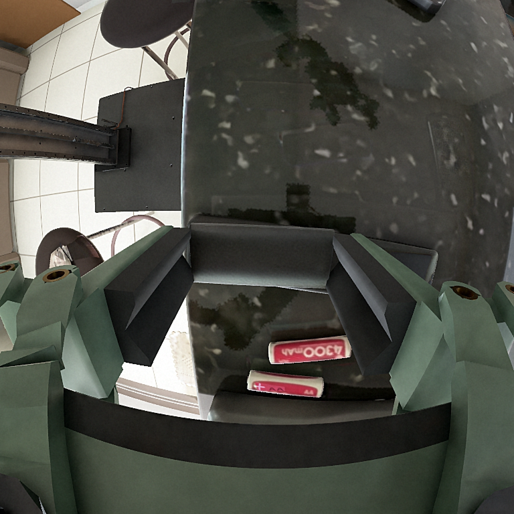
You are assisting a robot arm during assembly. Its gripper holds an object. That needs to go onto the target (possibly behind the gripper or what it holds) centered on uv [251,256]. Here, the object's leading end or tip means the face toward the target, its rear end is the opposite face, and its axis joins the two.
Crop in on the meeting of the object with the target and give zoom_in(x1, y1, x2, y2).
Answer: zoom_in(140, 60, 450, 370)
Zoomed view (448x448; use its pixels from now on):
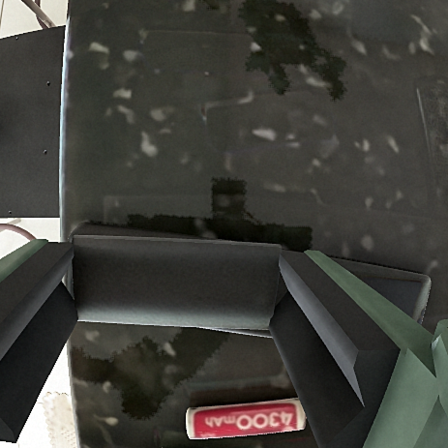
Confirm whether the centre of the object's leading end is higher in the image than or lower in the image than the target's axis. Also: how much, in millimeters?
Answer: Higher, 9.0 mm
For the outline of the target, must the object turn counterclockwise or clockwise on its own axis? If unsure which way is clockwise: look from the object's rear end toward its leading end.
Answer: Clockwise
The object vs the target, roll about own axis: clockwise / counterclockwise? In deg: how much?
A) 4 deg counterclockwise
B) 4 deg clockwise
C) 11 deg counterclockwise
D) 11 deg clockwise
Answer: A
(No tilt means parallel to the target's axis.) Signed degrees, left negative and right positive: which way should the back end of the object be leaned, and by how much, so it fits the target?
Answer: -7°
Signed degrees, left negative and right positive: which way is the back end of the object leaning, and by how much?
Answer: +7°
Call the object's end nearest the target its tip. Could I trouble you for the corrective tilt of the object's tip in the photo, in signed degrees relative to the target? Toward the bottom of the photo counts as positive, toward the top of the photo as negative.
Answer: +9°
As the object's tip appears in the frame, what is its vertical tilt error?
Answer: Tip tilted up
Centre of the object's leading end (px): [175, 283]
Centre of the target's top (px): [160, 284]
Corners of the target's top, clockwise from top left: [67, 232], [270, 261], [256, 336], [63, 304]
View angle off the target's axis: 16 deg
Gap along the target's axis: 36.3 mm
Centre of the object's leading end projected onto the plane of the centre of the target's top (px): [188, 260]
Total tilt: 11 deg
